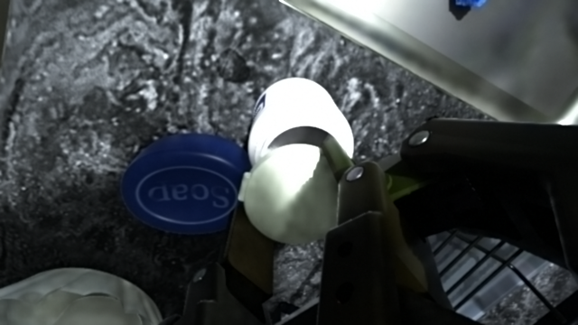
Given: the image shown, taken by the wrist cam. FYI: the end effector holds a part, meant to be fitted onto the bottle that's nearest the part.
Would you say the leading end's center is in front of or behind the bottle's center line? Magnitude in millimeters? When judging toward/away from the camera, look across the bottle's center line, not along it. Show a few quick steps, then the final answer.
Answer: Leading end at [297, 191], bottle at [303, 164]
Gap along the axis ≈ 4.0 mm
Pushed straight on, it lands at [296, 187]
Its miss has a component of 21.2 px away from the viewer
Scale that way ≈ 2.09 px/mm
Offset = 21.2 / 2.09 = 10.1 mm
Answer: 10.1 mm behind
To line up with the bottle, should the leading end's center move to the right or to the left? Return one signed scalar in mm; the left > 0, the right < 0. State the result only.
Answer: -4.9
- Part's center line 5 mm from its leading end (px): [297, 198]
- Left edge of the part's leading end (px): [246, 200]
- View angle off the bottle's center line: 26°
